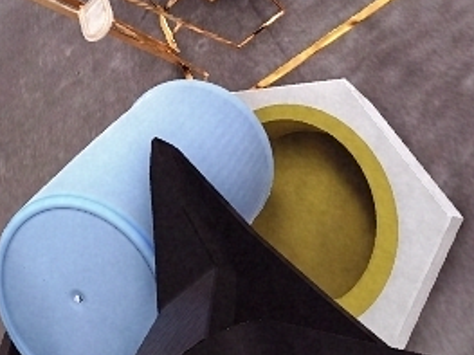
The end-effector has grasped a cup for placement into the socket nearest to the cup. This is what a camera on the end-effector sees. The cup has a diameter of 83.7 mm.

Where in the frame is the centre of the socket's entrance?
[282, 205]
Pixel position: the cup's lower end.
[191, 158]
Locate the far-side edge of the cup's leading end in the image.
[119, 159]
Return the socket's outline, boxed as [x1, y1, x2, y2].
[209, 119, 375, 309]
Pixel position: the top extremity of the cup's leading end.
[194, 79]
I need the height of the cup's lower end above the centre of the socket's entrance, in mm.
29.4
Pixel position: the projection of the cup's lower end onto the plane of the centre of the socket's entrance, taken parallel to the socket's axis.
[221, 165]
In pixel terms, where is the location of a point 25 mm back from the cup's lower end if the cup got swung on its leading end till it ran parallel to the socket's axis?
[161, 152]
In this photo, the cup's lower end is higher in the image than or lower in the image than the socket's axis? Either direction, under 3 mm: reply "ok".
higher
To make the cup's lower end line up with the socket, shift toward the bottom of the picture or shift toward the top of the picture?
down
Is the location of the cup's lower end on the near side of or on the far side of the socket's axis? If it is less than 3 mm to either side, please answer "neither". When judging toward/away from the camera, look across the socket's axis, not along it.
far side
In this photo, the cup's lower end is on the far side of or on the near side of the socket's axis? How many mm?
38.4 mm to the far side
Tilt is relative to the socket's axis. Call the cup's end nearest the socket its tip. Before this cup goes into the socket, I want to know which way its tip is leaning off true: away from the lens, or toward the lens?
Away from the lens
